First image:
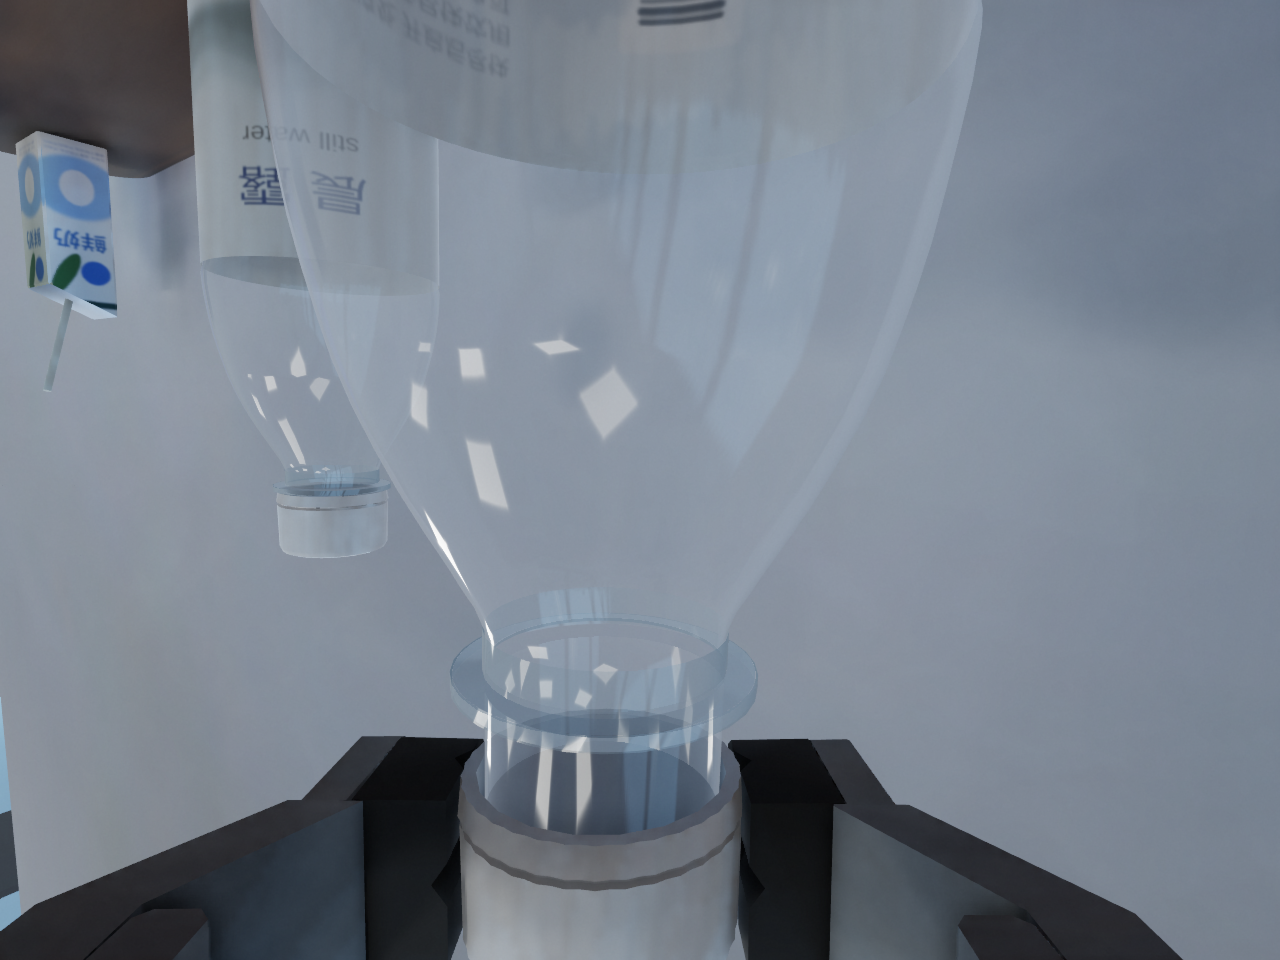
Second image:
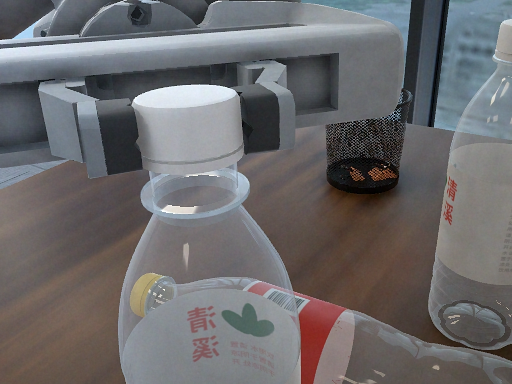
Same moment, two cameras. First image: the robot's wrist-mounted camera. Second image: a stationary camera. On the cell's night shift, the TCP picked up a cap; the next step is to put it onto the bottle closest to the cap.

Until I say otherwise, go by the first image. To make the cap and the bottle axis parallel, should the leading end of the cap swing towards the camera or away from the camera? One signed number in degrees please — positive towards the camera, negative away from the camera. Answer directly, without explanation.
4
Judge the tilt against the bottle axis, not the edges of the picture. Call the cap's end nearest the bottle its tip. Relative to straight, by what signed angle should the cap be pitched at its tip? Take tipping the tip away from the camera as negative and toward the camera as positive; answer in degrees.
+4°
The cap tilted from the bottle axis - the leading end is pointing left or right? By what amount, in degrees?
1 degree left
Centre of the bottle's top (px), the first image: [605, 678]
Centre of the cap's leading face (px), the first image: [602, 763]
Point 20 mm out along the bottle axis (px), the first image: [601, 845]
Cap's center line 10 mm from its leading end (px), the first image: [601, 849]
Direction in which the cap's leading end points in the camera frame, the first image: [0.01, -1.00, -0.05]
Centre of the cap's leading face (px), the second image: [191, 156]
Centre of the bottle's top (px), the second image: [195, 185]
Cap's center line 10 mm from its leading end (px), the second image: [188, 123]
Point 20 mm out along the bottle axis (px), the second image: [188, 123]
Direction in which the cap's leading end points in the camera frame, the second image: [0.04, 0.92, 0.39]
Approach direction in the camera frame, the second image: [0.04, 0.89, 0.46]
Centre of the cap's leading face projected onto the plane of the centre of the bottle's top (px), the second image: [194, 185]
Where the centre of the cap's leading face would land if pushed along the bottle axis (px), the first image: [604, 679]
